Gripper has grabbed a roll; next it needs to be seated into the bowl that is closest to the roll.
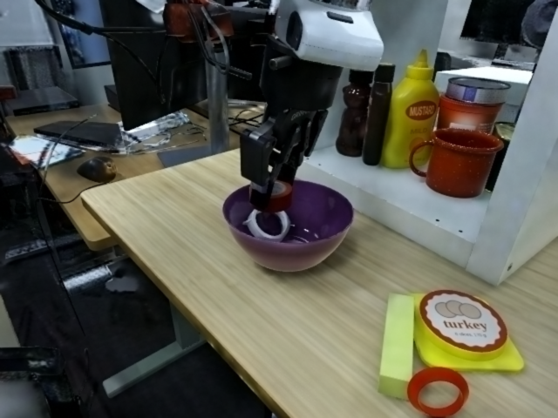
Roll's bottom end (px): (271, 202)
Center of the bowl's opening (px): (288, 206)
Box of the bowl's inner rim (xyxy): [224, 179, 352, 243]
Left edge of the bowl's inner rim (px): (224, 204)
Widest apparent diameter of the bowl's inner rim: 129 px
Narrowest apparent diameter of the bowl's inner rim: 63 px
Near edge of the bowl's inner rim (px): (288, 243)
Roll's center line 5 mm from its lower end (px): (271, 198)
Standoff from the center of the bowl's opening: 1.7 mm
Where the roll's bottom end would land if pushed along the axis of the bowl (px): (271, 203)
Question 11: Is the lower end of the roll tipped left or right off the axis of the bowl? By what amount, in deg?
Right, 1°
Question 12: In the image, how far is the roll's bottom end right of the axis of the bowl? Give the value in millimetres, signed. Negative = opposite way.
-20.8
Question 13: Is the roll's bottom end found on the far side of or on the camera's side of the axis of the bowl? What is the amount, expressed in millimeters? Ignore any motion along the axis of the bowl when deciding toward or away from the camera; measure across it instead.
Can't tell exactly from this view: probably between 1.0 mm to the camera's side and 10.0 mm to the far side. A closer look or another angle would help.
